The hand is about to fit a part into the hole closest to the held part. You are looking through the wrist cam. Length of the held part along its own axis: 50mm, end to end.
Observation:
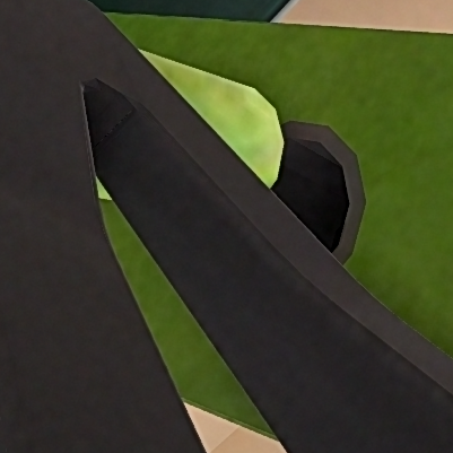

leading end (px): (233, 152)
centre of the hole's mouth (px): (283, 211)
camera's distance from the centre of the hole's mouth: 12.0 cm
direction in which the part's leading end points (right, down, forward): [0.60, 0.28, 0.75]
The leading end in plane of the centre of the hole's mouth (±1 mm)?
no
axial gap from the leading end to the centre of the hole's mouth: 11.1 mm
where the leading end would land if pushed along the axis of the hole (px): (294, 184)
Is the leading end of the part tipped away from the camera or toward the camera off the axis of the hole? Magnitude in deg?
away, 6 degrees
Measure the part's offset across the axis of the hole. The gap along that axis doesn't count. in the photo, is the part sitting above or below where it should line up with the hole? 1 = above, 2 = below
1
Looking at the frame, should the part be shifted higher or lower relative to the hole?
Lower
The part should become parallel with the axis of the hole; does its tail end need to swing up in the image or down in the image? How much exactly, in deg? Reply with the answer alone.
up, 8 degrees
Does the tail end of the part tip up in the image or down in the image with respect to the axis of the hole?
down
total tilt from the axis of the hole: 10 degrees
